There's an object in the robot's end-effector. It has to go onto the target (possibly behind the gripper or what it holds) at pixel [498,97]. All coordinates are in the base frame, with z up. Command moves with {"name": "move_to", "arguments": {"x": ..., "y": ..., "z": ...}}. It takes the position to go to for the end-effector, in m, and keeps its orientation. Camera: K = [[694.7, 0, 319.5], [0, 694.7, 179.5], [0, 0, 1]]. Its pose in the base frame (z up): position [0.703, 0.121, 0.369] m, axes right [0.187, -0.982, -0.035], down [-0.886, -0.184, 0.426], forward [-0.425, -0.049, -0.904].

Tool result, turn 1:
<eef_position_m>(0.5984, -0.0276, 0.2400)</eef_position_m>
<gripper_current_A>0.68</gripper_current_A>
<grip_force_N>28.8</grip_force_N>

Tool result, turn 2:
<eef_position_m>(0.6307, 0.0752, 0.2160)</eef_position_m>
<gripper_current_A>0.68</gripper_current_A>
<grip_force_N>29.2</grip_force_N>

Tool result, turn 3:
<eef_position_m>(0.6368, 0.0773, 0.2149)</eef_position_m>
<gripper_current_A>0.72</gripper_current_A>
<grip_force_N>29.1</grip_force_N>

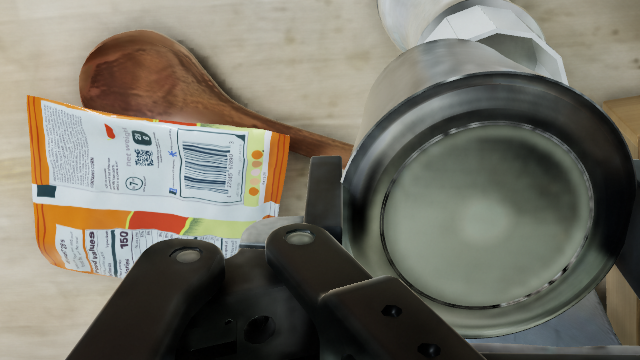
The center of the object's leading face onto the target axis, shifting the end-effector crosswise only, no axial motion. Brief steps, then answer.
Now at (0.6368, 0.0773, 0.2149)
Move by (0.0060, -0.0167, 0.0000)
x: 0.6368 + 0.0060 = 0.6428
y: 0.0773 - 0.0167 = 0.0606
z: 0.2149 + 0.0000 = 0.2149
So: {"name": "move_to", "arguments": {"x": 0.6428, "y": 0.0606, "z": 0.2149}}
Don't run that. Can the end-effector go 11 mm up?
{"name": "move_to", "arguments": {"x": 0.6368, "y": 0.0773, "z": 0.2259}}
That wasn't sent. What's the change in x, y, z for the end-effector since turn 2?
(0.0061, 0.0021, -0.0011)
